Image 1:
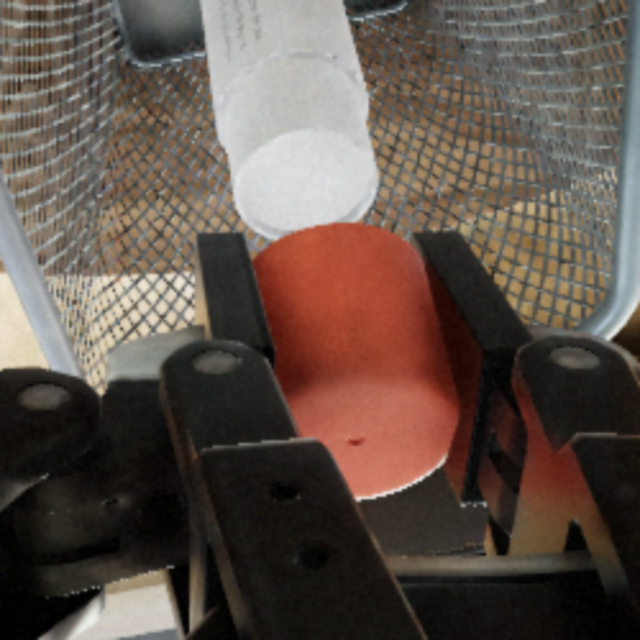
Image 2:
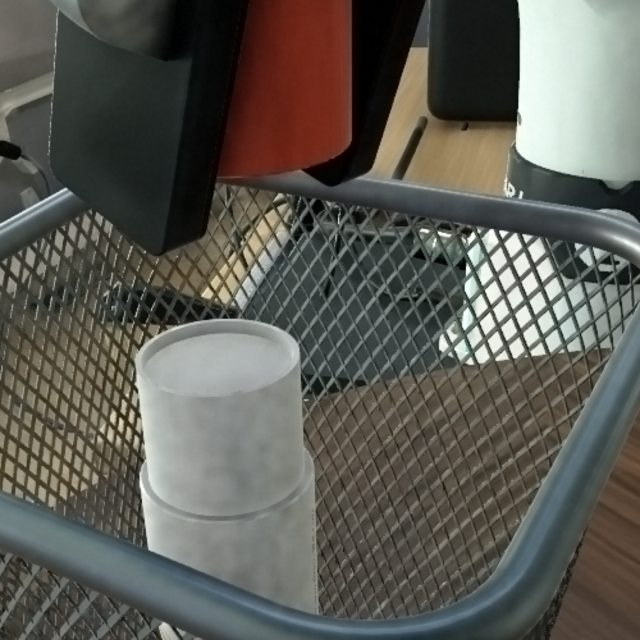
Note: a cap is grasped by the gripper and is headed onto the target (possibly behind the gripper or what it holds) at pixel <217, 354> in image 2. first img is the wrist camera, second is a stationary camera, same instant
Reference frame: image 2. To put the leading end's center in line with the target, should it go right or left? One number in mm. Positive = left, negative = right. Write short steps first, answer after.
Leading end at (240, 144), target at (217, 354)
Gap along the axis ≈ 30.7 mm
Pushed straight on, it lands at (253, 365)
Its miss has a component of 35.9 px right
Scale that way ≈ 7.26 px/mm
Offset = 35.9 / 7.26 = 4.9 mm
So: 4.9
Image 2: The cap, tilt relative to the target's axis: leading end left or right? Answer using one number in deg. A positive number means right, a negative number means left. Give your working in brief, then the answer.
Leading end at (240, 144)
10 mm back along its center line: (236, 60)
If it were straight, that would be at (235, 60)
The difference has a component of 1.4 px right
At about 8.57 px/mm, that's 1.4 / 8.57 = 0.2 mm
Its rear end leans asin(0.2 / 10) = 1° that way, so its leading end points left
So: -1
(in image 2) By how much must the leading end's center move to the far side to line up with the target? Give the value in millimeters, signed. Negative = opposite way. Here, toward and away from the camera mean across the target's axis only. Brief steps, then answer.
Image 2: leading end at (240, 144), target at (217, 354)
Image 1: leading end at (330, 295), target at (305, 188)
Let g be the gap along the axis, d the offset away from image 2's camera, and s the offset to the right in image 2
s ≈ 4.9 mm
In image 2 it looks 25.3 mm out along the axis: 0.88 g + 0.47 d - 0.01 s = 25.3
In image 1 it looks 0.5 mm across the axis (right is positive): -0.85 d - 0.53 s = 0.5
Solving: g = 30.8 mm, d = -3.6 mm
So: 3.6
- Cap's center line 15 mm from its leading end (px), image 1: (344, 375)
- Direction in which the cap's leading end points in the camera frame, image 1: [-0.02, -0.74, 0.67]
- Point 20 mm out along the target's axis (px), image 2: (206, 219)
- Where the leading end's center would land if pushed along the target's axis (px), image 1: (302, 158)
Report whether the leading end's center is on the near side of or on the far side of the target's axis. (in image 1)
Near side
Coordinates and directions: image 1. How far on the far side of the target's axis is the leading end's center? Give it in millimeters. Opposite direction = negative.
-6.2
